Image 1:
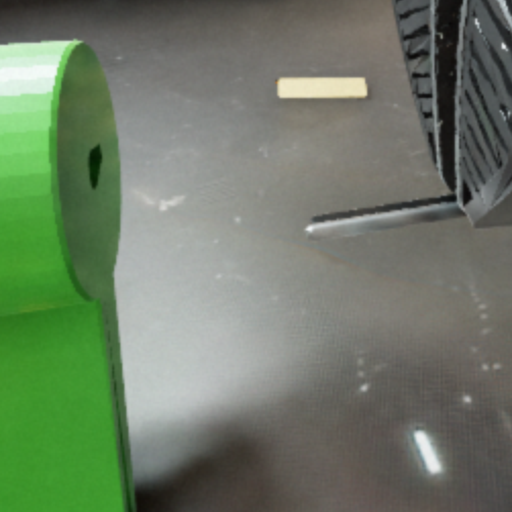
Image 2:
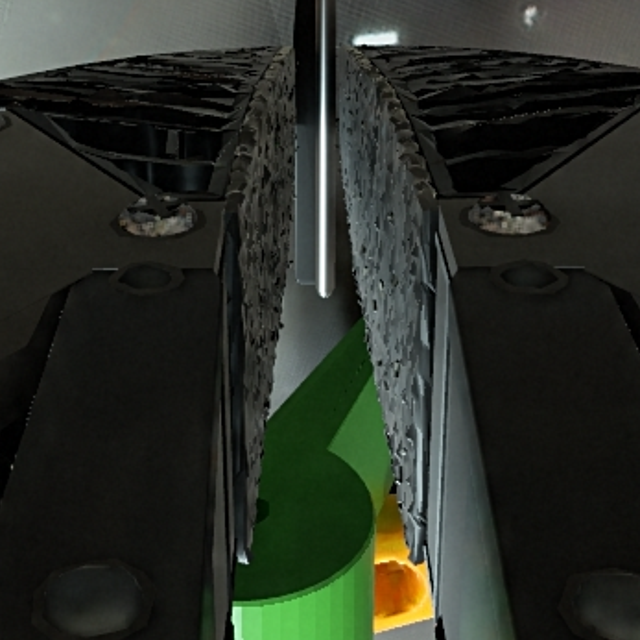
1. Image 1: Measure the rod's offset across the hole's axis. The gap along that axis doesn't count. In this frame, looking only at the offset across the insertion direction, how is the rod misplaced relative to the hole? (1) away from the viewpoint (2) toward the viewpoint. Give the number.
2
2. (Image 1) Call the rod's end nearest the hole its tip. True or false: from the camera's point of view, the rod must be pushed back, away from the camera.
True
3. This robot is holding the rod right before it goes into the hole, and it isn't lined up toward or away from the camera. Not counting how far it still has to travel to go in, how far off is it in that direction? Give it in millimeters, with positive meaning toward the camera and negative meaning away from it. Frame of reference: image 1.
+3.1 mm
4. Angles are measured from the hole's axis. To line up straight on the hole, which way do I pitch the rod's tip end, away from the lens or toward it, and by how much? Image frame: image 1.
Toward the lens, 2°
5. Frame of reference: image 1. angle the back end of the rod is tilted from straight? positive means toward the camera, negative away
+2°
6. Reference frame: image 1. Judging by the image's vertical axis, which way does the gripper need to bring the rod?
Up
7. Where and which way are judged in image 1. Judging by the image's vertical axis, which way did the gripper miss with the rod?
Down
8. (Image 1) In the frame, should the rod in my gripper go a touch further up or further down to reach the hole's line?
up
